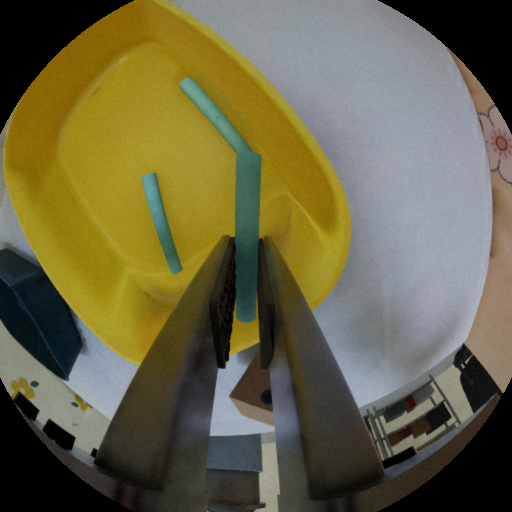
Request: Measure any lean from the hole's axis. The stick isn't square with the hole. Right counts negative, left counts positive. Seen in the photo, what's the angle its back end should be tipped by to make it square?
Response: 15°

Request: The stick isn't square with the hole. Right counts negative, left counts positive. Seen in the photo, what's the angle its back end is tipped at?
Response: -15°

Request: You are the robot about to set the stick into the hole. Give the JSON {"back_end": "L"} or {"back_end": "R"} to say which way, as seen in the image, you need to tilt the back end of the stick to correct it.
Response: {"back_end": "L"}

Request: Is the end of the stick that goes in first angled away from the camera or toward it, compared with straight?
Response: toward

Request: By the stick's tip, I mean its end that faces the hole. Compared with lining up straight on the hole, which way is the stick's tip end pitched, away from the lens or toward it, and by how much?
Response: Toward the lens, 9°

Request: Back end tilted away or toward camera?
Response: away

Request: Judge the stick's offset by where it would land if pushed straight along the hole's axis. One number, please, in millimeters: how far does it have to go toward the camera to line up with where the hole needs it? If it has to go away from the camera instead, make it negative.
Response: +4.7 mm
